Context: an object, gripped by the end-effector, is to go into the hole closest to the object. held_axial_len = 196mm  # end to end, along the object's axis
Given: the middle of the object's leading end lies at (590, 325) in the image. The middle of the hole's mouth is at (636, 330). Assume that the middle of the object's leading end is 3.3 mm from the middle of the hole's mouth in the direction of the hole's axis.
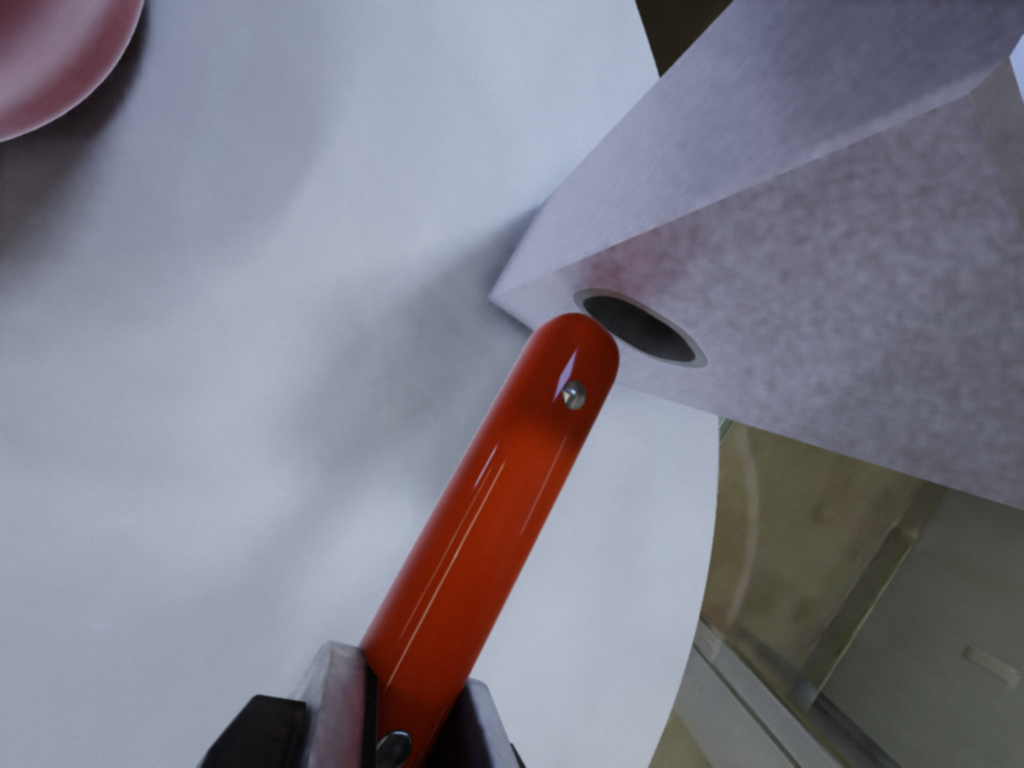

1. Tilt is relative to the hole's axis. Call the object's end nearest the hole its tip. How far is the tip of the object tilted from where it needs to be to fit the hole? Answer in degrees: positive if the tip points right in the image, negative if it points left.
-3°
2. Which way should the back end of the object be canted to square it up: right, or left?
It should be canted left.
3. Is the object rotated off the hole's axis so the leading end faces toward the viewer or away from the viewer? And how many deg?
away, 17°
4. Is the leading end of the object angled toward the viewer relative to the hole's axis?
no
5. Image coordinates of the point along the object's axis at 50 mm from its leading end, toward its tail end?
(453, 578)
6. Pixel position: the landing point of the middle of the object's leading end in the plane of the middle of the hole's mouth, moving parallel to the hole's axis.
(598, 310)
